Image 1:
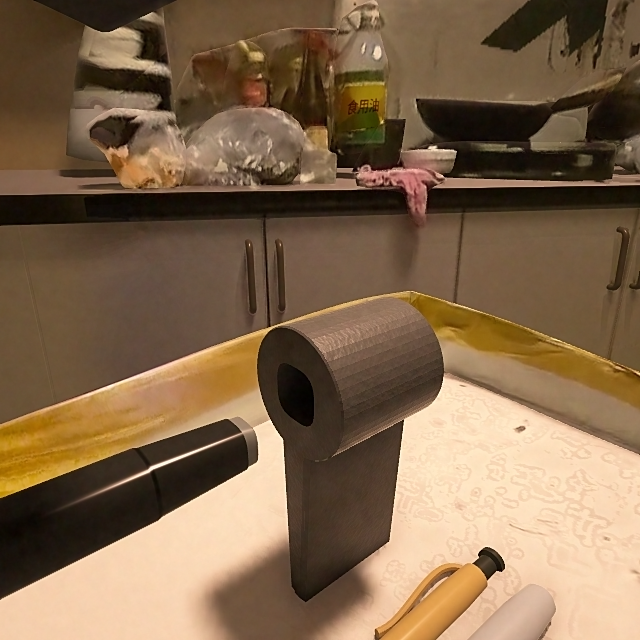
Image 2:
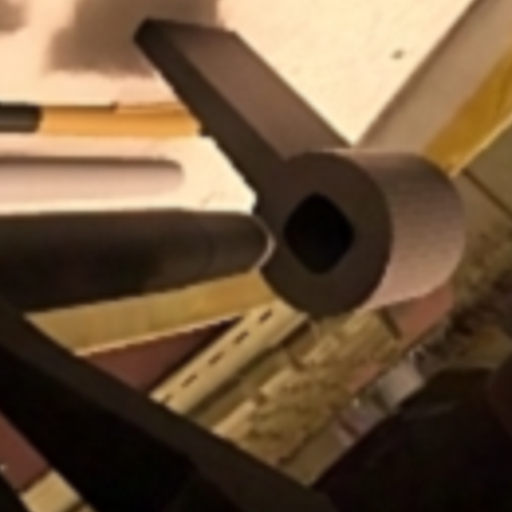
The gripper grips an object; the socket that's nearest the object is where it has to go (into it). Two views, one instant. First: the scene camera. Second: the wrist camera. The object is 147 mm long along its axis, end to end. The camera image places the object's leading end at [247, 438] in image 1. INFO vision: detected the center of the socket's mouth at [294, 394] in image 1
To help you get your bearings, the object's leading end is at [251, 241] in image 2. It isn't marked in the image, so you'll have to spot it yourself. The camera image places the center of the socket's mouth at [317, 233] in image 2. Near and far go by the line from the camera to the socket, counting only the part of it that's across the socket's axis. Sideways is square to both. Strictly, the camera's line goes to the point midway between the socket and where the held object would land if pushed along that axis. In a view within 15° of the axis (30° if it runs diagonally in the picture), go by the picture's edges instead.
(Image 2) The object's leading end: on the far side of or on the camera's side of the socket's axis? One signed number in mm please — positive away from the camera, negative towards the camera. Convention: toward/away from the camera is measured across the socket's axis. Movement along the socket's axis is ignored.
6.1
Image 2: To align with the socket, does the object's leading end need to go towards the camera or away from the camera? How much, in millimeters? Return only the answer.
Towards, 6.1 mm
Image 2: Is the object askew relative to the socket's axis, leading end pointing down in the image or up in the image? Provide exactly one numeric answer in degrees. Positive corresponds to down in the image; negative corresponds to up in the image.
1
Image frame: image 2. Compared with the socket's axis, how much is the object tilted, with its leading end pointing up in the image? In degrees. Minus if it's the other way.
-1
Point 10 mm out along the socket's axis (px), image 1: [264, 406]
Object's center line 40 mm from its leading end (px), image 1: [74, 514]
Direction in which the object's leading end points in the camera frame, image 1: [0.77, -0.24, 0.59]
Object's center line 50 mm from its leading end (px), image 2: [95, 257]
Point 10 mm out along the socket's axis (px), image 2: [294, 236]
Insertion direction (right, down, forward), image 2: [0.58, 0.07, 0.81]
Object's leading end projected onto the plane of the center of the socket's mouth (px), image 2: [295, 235]
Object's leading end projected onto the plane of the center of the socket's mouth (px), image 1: [305, 413]
